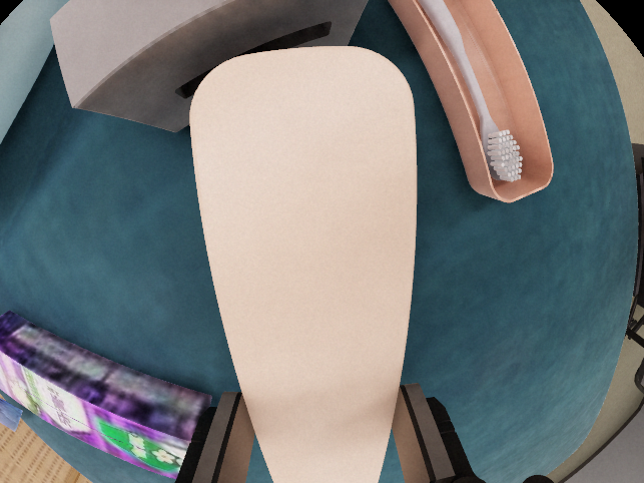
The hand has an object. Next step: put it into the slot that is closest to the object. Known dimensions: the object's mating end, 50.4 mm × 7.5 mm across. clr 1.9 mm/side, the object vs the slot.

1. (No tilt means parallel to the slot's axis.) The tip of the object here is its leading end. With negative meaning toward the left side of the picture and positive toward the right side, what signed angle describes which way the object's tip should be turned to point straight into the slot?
-20°
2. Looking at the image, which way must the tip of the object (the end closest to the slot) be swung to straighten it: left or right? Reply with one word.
left
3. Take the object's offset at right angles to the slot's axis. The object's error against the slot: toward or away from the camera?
Toward
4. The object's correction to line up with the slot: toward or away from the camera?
Away
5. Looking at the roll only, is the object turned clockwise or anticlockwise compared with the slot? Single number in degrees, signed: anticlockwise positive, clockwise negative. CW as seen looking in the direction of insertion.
4
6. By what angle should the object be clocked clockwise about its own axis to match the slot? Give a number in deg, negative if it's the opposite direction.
4
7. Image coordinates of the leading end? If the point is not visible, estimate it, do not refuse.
(295, 52)
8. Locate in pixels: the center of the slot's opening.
(253, 56)
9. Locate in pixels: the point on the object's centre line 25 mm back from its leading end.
(303, 152)
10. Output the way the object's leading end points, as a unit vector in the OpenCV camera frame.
[-0.07, -0.91, -0.41]
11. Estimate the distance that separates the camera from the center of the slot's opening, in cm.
10.1 cm
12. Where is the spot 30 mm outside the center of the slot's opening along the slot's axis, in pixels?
(291, 131)
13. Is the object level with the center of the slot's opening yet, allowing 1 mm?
No
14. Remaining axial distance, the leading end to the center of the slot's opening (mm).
16.2 mm
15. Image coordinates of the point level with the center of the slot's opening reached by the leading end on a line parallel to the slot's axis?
(267, 5)
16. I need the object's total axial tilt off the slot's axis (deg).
20
